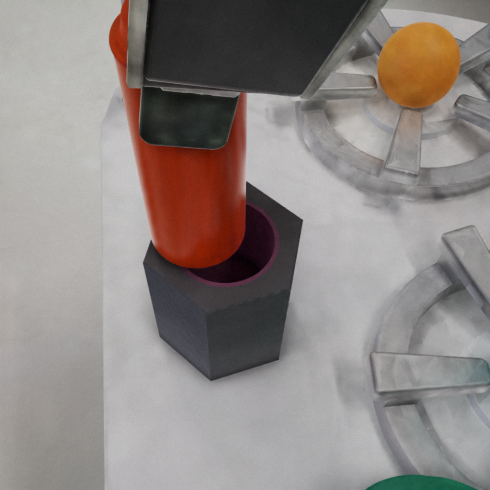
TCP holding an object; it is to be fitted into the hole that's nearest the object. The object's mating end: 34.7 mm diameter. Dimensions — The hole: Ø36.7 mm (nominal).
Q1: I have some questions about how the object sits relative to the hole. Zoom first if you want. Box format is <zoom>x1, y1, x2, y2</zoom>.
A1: <zoom>70, 90, 340, 360</zoom>
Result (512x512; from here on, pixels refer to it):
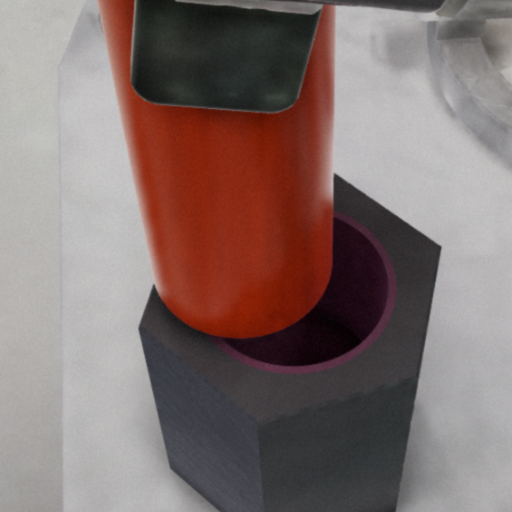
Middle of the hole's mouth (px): (294, 284)
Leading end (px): (242, 264)
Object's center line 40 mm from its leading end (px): (229, 122)
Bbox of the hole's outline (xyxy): [199, 210, 387, 365]
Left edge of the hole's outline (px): (199, 288)
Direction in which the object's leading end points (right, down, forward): [-0.01, 0.56, 0.83]
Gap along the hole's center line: 0.3 cm
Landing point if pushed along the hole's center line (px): (243, 272)

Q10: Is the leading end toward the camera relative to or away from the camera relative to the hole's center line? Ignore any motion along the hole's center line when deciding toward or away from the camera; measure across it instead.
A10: Away

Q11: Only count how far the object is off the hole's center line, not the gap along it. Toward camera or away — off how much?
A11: 3 mm away from the camera.

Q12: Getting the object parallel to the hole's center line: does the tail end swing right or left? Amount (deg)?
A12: Right, 1°
